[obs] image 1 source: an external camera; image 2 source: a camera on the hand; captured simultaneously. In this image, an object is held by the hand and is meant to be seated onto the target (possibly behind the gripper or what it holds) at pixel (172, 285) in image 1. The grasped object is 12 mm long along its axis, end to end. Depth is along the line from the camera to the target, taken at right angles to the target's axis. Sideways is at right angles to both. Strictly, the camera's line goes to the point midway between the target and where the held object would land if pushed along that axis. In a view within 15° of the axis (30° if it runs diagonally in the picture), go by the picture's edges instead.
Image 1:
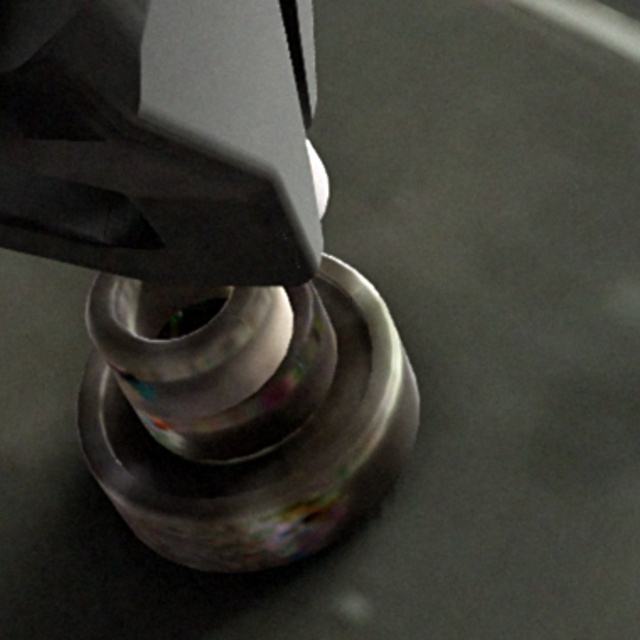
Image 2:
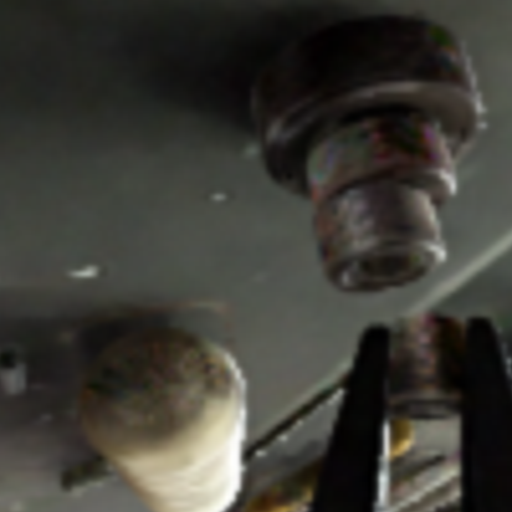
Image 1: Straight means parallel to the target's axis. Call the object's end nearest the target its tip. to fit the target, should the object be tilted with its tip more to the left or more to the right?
left
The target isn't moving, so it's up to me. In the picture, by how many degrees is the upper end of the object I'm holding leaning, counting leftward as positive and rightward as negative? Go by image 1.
6.9°
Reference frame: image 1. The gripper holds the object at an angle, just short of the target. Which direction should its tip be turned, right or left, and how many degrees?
Left, 6.9 degrees
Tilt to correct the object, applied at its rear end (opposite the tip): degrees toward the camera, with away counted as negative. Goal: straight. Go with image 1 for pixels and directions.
-11.8°
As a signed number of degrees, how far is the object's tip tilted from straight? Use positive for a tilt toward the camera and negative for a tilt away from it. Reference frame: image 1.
-11.8°
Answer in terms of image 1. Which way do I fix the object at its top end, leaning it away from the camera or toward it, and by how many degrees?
Away from the camera, 11.8°
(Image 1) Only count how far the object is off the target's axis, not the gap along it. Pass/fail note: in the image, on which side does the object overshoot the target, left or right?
Right
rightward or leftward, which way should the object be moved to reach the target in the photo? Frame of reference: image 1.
leftward
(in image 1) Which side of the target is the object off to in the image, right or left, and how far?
Right, 10 mm
